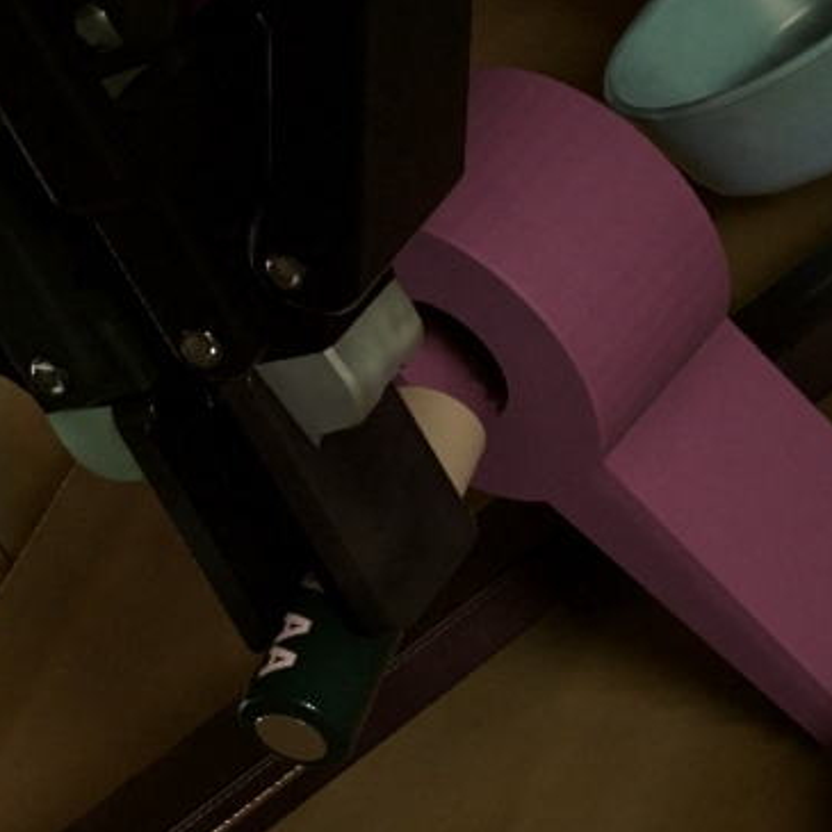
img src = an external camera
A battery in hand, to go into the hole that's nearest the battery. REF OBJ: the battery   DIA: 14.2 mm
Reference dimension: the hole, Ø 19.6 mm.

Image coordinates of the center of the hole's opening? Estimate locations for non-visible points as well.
[442, 360]
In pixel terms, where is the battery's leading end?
[437, 412]
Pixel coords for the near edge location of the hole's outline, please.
[470, 329]
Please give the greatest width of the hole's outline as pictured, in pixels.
159
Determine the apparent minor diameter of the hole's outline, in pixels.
81
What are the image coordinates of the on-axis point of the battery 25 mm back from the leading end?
[366, 569]
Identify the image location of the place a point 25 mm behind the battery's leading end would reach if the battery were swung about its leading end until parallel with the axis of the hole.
[317, 546]
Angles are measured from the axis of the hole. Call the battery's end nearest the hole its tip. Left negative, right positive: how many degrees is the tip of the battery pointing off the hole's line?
-14°
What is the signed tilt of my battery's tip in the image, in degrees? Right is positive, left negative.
-14°
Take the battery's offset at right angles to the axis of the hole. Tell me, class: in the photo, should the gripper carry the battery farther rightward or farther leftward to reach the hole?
It should carry it farther leftward.
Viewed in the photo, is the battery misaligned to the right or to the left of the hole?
Right
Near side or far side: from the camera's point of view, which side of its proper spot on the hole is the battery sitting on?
Far side
